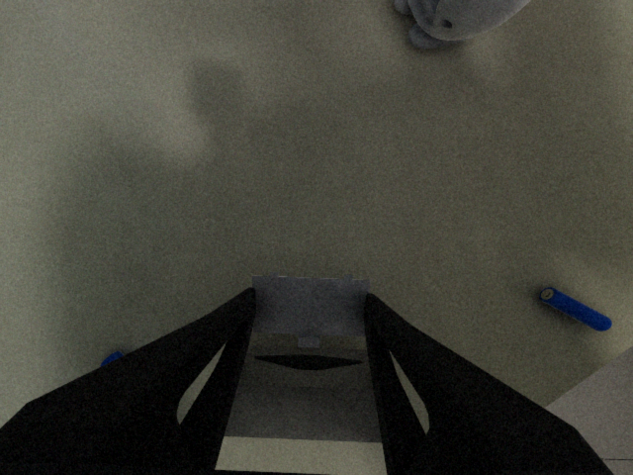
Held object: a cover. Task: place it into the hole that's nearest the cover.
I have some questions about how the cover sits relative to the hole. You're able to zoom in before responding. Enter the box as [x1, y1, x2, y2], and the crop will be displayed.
[170, 180, 440, 450]
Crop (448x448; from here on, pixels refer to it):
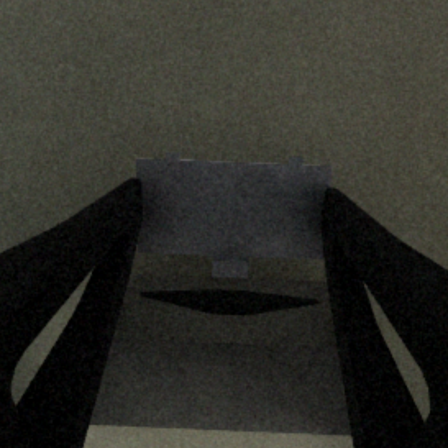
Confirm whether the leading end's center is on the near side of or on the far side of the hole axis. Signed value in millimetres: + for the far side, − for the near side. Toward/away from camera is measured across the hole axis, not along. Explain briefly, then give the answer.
Leading end at (229, 272), hole at (229, 301)
Gap along the axis ≈ 21.3 mm
Pushed straight in, it lands at (227, 326)
Its miss has a component of 24.7 px to the near side
Scale that way ≈ 2.44 px/mm
Offset = 24.7 / 2.44 = 10.1 mm
Final answer: -10.1
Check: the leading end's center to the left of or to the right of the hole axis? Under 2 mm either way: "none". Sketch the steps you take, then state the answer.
Leading end at (229, 272), hole at (229, 301)
Gap along the axis ≈ 21.3 mm
Pushed straight in, it lands at (227, 326)
Its miss has a component of 0.9 px left
Scale that way ≈ 2.94 px/mm
Offset = 0.9 / 2.94 = 0.3 mm
Final answer: none
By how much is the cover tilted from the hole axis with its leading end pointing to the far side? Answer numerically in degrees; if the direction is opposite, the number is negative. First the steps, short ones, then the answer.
If it were straight, the cover would be seen about 49° from end-on
It's seen about 53° from end-on
Its tail end leans 53 - 49 = 4° to the far side, so its leading end points to the near side
Final answer: -4
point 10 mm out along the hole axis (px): (230, 278)
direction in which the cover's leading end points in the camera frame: [-0.04, 0.98, 0.20]
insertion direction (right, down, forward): [-0.05, 0.96, 0.28]
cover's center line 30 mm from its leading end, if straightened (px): (233, 186)
